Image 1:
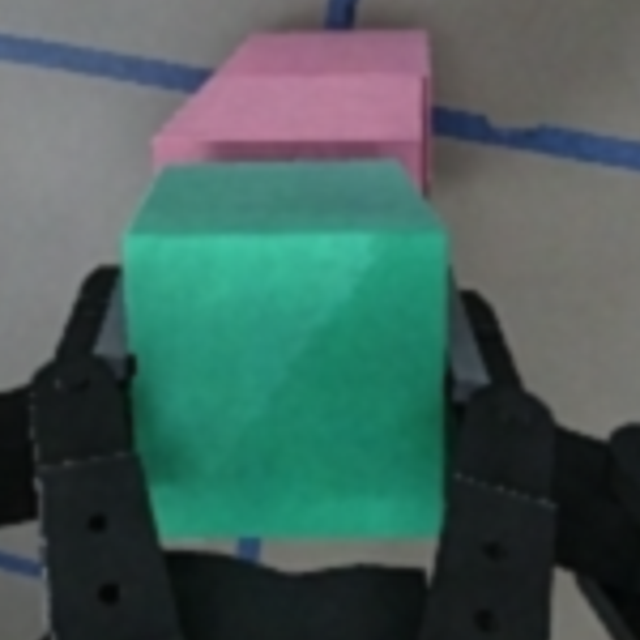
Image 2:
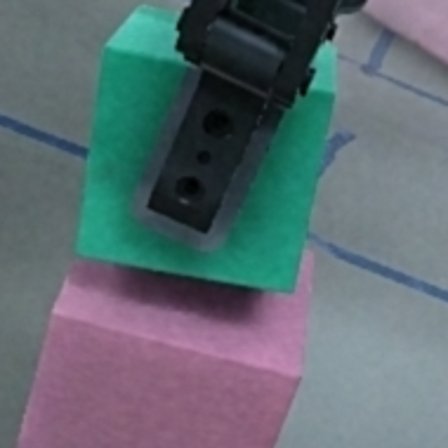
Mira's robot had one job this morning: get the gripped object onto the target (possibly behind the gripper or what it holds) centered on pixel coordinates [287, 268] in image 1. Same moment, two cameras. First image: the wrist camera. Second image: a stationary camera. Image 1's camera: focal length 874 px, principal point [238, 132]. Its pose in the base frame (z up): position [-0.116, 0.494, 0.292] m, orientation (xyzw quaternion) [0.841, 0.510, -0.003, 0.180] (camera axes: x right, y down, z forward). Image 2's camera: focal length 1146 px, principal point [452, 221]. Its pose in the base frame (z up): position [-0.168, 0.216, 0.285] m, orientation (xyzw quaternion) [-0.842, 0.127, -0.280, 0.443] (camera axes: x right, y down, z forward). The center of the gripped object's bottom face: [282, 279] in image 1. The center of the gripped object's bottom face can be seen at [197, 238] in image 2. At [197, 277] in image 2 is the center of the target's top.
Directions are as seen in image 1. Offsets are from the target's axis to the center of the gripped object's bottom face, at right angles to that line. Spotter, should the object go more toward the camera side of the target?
No
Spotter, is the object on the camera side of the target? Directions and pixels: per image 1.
Yes
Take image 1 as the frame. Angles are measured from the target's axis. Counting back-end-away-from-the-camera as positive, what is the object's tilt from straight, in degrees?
-9 degrees
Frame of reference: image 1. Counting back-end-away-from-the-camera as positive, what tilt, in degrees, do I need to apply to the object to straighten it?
9 degrees
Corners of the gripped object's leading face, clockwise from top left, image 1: [161, 163], [399, 158], [398, 390], [172, 392]
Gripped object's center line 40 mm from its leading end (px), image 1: [285, 364]
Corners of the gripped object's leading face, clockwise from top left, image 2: [112, 186], [300, 221], [294, 296], [73, 257]
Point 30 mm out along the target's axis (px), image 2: [229, 177]
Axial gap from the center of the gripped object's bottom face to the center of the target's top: 10.8 mm
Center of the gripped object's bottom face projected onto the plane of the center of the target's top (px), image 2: [186, 272]
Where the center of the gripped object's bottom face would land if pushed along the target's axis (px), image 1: [289, 256]
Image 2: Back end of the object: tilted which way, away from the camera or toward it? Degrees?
Away from the camera, 9°
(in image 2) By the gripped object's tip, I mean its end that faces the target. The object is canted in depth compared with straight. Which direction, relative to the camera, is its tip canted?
Toward the camera
